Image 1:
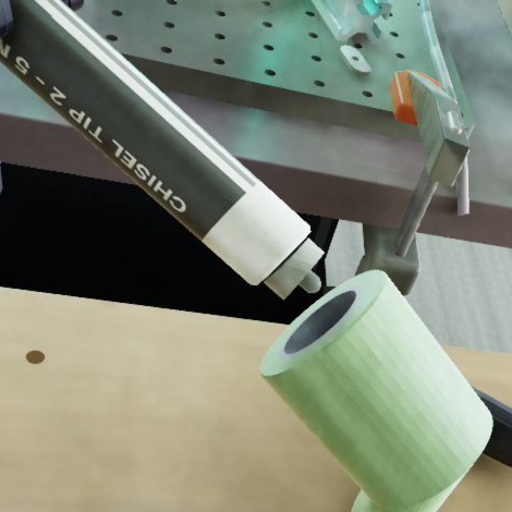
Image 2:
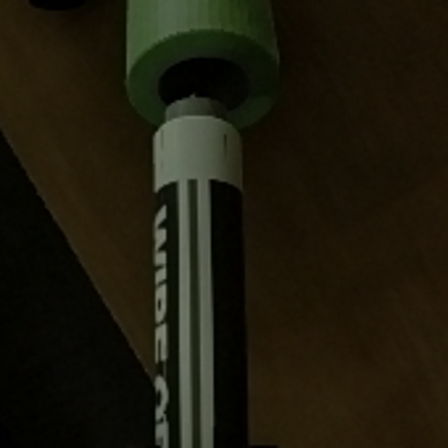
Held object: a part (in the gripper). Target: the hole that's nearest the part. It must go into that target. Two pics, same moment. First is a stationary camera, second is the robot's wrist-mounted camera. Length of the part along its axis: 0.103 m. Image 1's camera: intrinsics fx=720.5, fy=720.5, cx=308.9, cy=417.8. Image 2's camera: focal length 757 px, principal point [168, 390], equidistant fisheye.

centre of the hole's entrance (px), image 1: [319, 321]
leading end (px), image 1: [318, 290]
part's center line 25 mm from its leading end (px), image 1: [228, 207]
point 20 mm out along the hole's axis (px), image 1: [260, 248]
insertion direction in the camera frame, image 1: [0.62, 0.71, 0.34]
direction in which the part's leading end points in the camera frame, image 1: [0.74, 0.65, 0.17]
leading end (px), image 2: [196, 95]
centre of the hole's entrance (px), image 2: [204, 87]
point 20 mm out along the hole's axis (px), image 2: [208, 157]
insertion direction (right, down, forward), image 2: [-0.02, -0.93, 0.36]
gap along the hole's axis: 5.6 mm
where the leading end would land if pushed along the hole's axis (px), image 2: [195, 76]
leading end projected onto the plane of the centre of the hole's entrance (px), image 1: [335, 310]
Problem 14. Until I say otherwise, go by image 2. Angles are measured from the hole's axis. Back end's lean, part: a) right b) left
b
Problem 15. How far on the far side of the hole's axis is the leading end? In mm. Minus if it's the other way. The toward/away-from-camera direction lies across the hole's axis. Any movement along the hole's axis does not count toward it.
-3.7
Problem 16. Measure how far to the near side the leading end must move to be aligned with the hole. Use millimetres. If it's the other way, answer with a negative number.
-3.7
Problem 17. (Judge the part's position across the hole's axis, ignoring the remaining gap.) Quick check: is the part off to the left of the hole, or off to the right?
It's off to the left.
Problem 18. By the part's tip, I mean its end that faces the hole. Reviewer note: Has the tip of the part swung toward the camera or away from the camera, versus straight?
The tip has swung 13° toward the camera.
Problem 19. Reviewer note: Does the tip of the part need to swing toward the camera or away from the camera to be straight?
The tip needs to swing 13° away from the camera.
